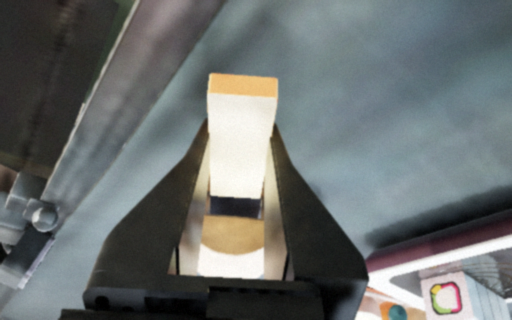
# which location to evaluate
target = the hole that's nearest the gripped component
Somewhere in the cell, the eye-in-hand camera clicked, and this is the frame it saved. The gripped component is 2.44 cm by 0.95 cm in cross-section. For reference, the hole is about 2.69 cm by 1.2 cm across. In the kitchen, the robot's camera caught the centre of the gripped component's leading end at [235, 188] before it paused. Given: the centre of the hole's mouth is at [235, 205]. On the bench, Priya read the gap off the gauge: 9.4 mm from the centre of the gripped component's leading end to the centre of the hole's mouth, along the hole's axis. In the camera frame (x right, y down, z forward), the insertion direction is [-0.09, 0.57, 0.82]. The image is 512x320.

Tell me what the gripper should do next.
Move the gripped component 0.004 m to the near side. Then guide it straight in.
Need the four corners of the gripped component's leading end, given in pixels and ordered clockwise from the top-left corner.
[212, 179], [260, 182], [260, 198], [210, 195]
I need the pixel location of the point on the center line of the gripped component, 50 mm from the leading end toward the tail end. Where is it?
[240, 128]
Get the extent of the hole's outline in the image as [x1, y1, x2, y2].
[207, 193, 261, 218]
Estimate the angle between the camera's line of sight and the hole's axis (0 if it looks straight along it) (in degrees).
29 degrees
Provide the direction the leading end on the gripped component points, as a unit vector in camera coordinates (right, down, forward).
[-0.07, 0.54, 0.84]
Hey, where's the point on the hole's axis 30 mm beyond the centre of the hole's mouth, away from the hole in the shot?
[238, 173]
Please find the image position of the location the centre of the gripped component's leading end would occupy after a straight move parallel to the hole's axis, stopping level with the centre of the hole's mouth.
[235, 198]
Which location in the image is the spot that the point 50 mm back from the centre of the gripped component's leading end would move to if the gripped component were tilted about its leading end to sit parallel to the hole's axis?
[241, 125]
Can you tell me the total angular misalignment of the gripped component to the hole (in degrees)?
2 degrees
